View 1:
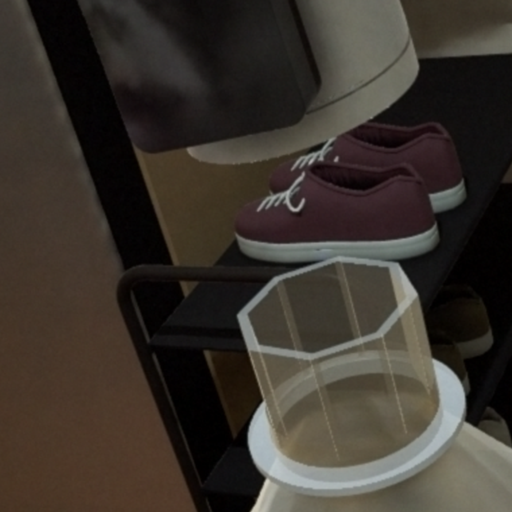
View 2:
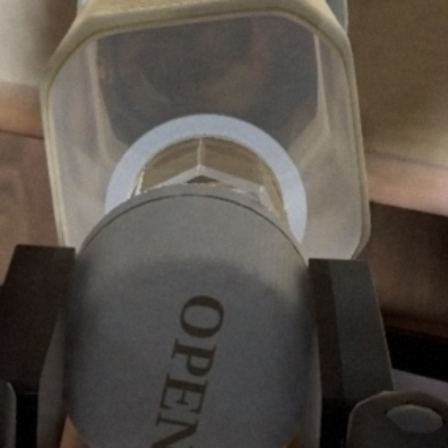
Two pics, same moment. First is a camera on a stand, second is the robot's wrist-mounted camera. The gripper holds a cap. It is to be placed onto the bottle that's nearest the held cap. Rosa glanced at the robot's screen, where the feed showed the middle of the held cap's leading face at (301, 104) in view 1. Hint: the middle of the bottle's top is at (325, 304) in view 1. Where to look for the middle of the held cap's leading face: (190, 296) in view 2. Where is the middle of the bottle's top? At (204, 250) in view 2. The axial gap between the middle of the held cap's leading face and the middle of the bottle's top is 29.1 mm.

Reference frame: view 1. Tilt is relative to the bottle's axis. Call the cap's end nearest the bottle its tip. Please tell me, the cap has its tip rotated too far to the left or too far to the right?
Too far to the right.
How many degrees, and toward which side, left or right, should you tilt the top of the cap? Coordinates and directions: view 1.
5 degrees, right
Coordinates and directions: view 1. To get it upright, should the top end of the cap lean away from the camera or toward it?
toward
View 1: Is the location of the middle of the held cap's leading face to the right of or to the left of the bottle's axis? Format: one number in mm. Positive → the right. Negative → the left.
4
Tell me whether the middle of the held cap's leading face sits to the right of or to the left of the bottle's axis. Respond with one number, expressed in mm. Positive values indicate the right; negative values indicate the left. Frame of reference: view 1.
4
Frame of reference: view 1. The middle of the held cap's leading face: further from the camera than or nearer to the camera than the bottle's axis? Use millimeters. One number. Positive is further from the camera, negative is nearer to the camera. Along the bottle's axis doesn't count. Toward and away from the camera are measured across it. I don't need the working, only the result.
0
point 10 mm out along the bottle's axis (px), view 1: (308, 242)
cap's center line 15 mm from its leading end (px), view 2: (187, 352)
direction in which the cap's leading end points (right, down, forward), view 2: [-0.01, -0.20, 0.98]
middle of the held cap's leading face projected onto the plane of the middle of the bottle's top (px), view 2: (193, 228)
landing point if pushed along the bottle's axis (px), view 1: (350, 296)
